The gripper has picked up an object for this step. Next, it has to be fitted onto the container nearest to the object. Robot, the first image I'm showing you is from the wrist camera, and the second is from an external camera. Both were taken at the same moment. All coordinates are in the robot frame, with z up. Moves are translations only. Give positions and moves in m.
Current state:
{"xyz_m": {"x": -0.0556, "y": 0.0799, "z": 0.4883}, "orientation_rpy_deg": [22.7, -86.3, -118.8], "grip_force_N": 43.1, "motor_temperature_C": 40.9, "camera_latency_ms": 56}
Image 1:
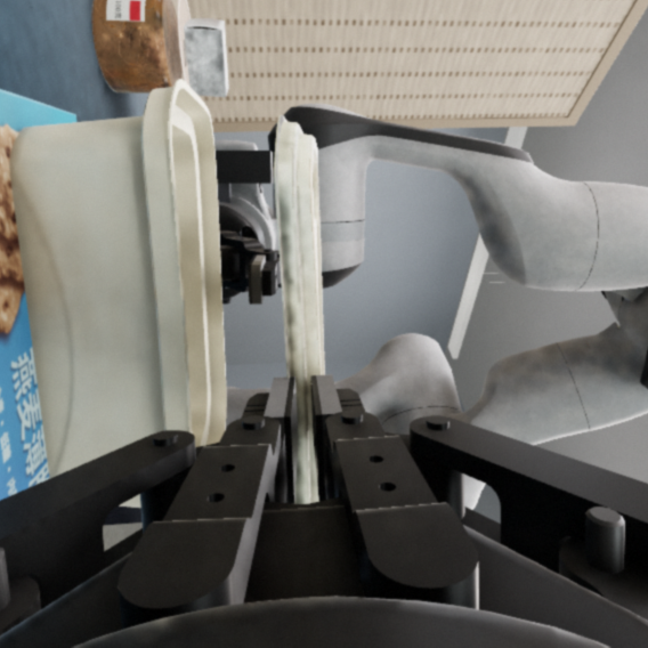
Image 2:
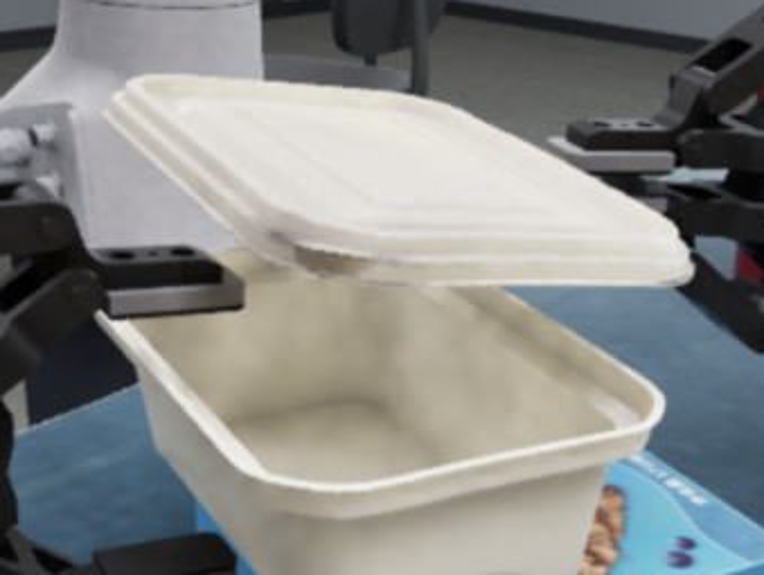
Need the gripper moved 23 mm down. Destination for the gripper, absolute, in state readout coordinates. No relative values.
{"x": -0.0556, "y": 0.0799, "z": 0.4653}
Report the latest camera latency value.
56 ms
